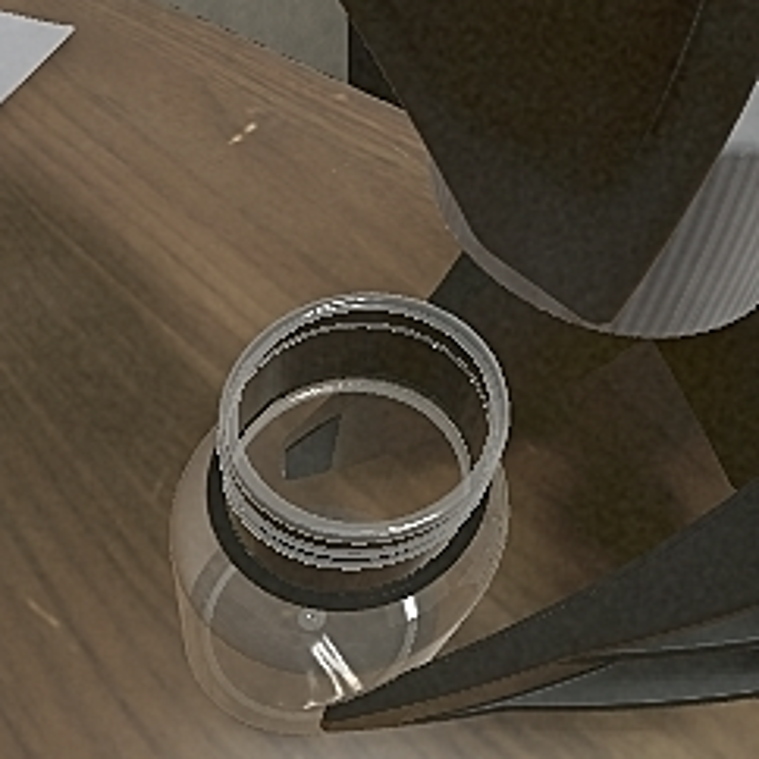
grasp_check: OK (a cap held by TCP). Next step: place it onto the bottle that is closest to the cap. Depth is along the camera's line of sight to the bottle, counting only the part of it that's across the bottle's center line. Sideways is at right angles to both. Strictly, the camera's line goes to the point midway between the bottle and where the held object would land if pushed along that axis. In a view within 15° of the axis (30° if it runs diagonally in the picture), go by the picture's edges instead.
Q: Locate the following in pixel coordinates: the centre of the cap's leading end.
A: [627, 170]
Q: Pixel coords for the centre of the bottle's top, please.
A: [367, 402]
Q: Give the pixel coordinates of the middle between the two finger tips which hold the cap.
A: [630, 138]
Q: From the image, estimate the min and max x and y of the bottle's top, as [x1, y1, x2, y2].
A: [219, 291, 511, 537]
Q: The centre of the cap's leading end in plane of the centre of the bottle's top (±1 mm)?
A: no
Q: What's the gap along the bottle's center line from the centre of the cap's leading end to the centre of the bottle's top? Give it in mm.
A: 29.1 mm
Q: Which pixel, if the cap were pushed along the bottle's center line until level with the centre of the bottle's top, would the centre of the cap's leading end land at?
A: [554, 371]
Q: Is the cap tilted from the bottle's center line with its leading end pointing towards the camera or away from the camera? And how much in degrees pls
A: 0°
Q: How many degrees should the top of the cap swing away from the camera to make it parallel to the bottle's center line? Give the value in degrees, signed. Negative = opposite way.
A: 0
